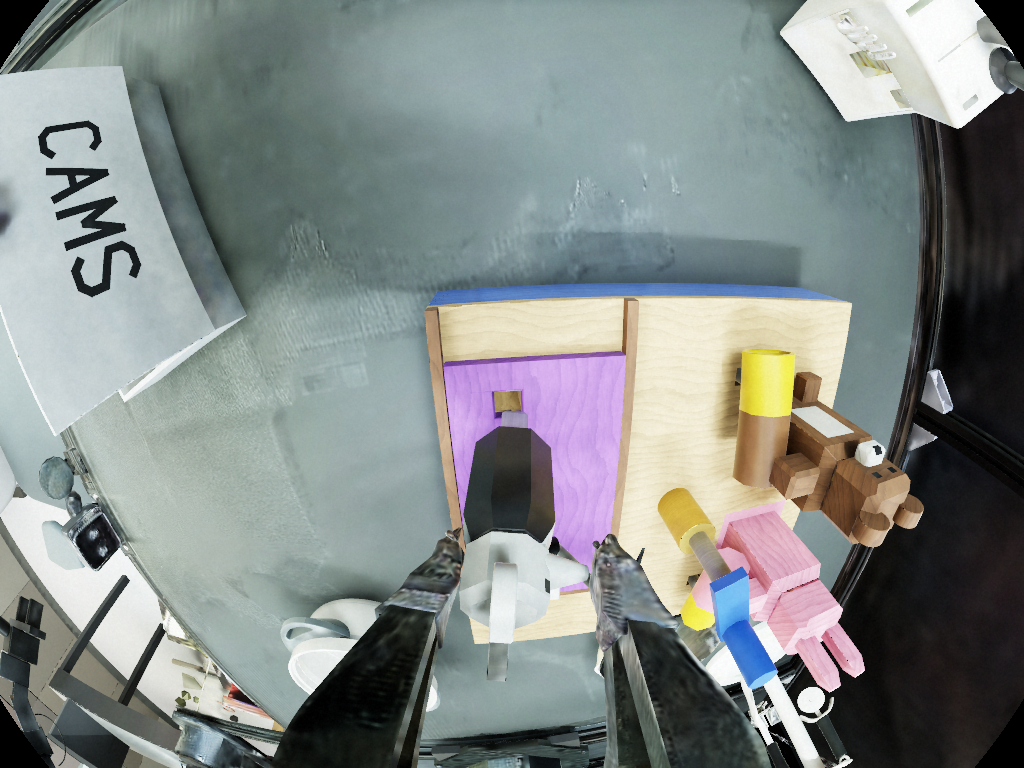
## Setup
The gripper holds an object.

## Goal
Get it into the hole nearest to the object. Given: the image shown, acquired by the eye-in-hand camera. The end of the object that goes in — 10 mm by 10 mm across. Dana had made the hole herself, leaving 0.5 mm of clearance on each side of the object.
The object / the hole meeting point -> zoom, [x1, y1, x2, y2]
[460, 370, 580, 490]
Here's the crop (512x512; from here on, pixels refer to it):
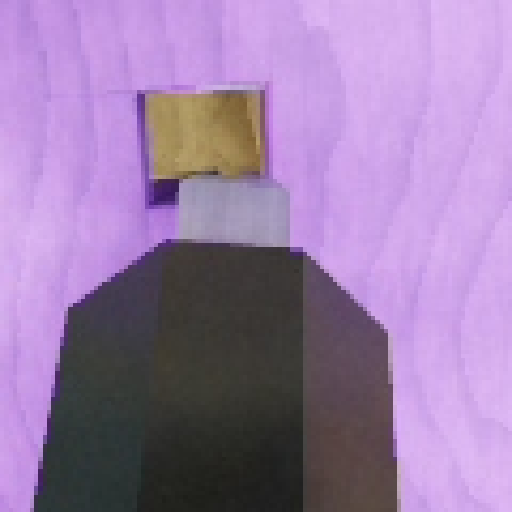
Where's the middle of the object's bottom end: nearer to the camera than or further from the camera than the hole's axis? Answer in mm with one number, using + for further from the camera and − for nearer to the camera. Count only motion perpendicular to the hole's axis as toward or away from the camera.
4.6
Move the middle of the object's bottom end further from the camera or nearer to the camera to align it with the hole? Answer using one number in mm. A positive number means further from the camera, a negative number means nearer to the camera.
-4.6
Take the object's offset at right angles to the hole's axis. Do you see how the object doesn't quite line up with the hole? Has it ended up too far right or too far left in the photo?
It's ended up too far right.
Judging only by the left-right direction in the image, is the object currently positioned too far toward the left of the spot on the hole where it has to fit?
No
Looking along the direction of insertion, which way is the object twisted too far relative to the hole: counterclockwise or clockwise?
clockwise
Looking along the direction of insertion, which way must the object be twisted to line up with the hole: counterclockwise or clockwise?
counterclockwise
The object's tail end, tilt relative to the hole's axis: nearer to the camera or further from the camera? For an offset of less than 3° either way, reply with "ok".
further
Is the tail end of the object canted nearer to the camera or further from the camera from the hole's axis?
further
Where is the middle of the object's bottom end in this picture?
(232, 205)
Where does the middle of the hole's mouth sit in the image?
(206, 148)
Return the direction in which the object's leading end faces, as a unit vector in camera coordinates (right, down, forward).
[0.04, -0.50, 0.87]
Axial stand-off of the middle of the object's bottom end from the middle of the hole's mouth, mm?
3.6 mm
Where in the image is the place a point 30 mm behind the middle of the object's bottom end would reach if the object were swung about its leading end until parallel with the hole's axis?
(265, 371)
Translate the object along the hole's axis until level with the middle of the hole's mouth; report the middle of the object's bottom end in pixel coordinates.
(229, 188)
